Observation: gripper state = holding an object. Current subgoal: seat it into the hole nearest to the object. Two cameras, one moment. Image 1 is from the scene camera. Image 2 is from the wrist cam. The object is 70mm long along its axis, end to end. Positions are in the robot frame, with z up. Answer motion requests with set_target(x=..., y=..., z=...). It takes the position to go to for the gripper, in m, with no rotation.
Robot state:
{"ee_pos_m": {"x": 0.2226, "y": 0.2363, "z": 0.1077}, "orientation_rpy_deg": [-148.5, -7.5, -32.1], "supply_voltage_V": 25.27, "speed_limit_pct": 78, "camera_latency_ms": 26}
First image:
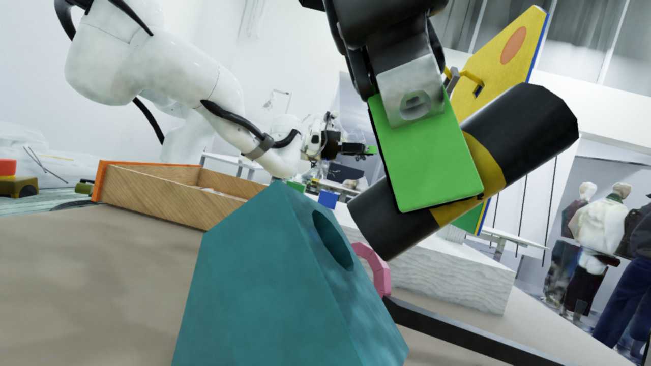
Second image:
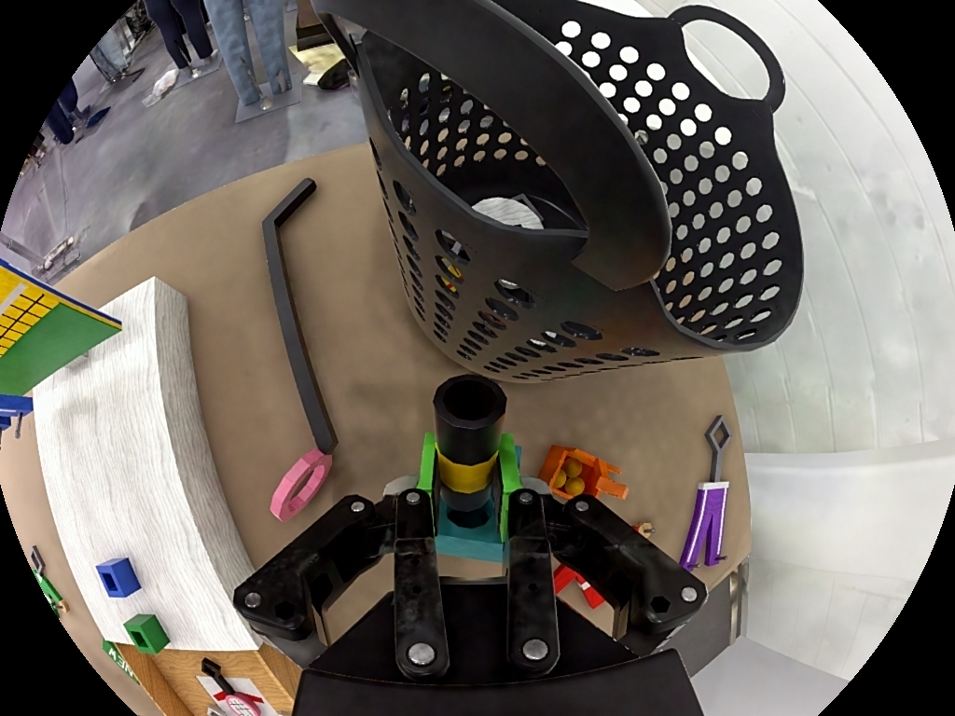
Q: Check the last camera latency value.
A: 26 ms
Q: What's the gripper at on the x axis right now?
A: 0.2226
